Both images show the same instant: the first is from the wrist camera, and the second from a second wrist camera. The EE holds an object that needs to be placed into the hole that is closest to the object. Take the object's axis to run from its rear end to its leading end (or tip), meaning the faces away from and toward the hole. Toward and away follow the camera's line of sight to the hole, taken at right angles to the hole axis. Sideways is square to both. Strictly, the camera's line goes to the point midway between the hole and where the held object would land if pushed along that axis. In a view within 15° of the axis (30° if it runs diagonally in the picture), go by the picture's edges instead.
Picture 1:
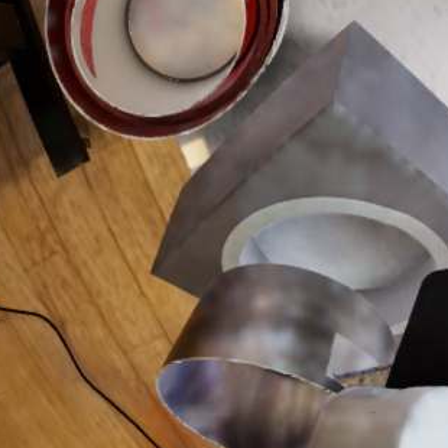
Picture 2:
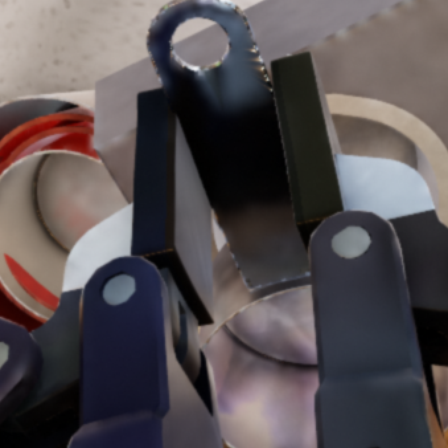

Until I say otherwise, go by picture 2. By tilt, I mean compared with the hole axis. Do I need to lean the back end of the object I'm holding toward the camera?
Yes.
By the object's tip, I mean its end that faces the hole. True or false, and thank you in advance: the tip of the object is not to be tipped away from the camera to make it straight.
False
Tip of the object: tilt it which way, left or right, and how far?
8° to the left
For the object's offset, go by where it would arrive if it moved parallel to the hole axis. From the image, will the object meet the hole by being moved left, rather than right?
No
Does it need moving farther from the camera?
No.
